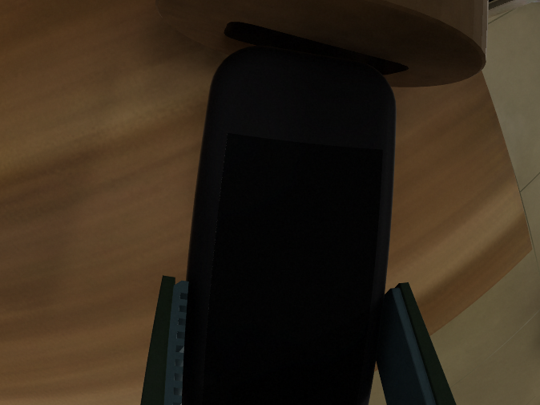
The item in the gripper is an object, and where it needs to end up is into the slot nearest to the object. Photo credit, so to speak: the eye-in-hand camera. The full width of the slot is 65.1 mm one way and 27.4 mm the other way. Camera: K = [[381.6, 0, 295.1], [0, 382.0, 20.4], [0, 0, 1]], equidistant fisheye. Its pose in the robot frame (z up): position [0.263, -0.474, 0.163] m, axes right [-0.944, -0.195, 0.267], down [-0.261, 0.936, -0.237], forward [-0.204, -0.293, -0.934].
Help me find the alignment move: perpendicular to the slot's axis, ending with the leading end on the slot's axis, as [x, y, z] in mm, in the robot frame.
[-3.0, 0.0, 0.4]

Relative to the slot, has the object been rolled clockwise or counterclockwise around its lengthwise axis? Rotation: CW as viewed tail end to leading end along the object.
Counterclockwise

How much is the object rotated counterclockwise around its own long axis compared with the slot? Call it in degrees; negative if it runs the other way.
2.9

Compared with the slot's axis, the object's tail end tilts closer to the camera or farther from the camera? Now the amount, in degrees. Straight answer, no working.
6.8° closer

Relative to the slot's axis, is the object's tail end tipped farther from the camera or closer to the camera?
Closer

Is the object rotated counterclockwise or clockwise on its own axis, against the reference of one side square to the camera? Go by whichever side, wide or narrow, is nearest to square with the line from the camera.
Clockwise

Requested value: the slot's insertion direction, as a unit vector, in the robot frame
[0.00, -1.00, 0.00]

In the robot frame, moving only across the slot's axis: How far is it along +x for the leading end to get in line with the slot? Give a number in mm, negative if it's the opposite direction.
-3.0

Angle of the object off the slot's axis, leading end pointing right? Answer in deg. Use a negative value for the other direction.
-6.0

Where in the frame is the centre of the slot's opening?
[316, 52]

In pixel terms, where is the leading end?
[306, 59]

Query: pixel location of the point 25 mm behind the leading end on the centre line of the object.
[300, 131]

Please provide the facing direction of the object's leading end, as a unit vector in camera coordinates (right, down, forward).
[0.09, -0.91, 0.41]

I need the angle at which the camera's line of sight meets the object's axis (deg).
71.5

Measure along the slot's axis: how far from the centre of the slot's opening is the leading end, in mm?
3.3 mm

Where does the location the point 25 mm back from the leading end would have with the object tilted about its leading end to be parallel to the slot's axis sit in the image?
[292, 130]

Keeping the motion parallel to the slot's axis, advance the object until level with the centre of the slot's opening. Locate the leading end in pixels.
[308, 50]
